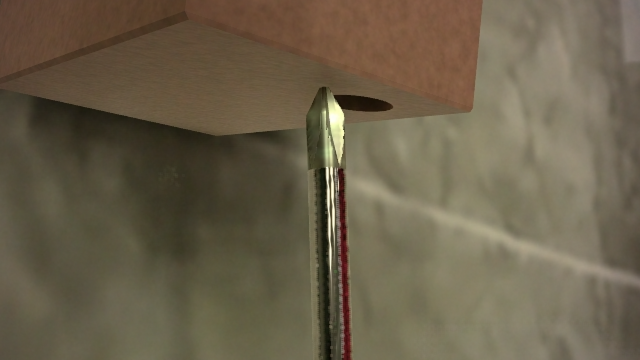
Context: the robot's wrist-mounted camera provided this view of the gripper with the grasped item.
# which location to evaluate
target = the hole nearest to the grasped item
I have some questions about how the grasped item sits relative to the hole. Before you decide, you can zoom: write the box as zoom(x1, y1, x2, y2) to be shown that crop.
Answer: zoom(160, 0, 480, 320)
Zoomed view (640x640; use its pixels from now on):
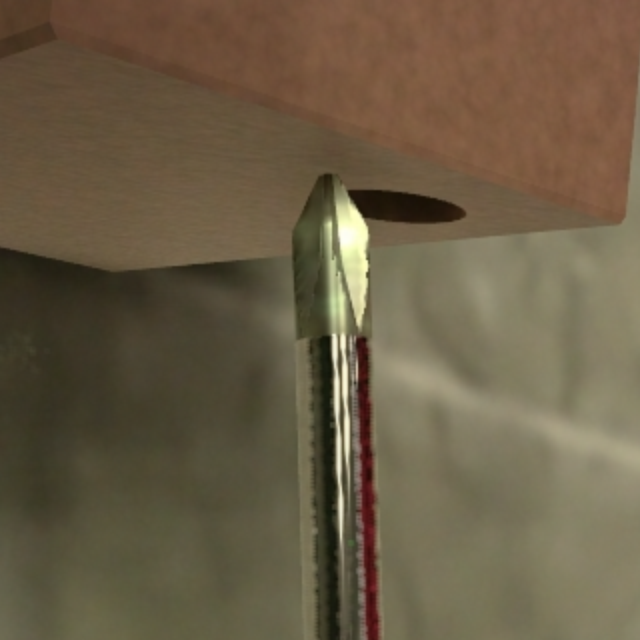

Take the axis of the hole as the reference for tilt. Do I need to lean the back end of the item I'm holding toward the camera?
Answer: No.

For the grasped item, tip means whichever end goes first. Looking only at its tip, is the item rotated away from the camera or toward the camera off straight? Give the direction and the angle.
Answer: Away from the camera, 3°

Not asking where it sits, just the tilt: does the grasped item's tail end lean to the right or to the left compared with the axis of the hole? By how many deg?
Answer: right, 8°

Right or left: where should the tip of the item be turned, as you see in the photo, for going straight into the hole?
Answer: right

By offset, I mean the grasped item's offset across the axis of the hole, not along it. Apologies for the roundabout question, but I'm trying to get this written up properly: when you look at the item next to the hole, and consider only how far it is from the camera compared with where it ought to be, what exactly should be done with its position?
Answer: Move it farther from the camera

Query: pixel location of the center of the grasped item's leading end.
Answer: (328, 175)

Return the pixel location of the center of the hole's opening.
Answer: (392, 207)

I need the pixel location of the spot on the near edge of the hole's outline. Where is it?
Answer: (395, 191)

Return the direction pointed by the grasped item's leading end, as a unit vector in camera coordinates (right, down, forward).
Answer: [-0.03, -0.99, 0.16]

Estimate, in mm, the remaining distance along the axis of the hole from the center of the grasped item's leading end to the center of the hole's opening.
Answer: 1.1 mm

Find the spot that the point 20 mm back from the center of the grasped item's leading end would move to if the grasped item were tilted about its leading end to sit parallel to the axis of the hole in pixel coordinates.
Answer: (289, 521)

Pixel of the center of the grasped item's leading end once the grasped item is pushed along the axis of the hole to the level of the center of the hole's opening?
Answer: (330, 156)
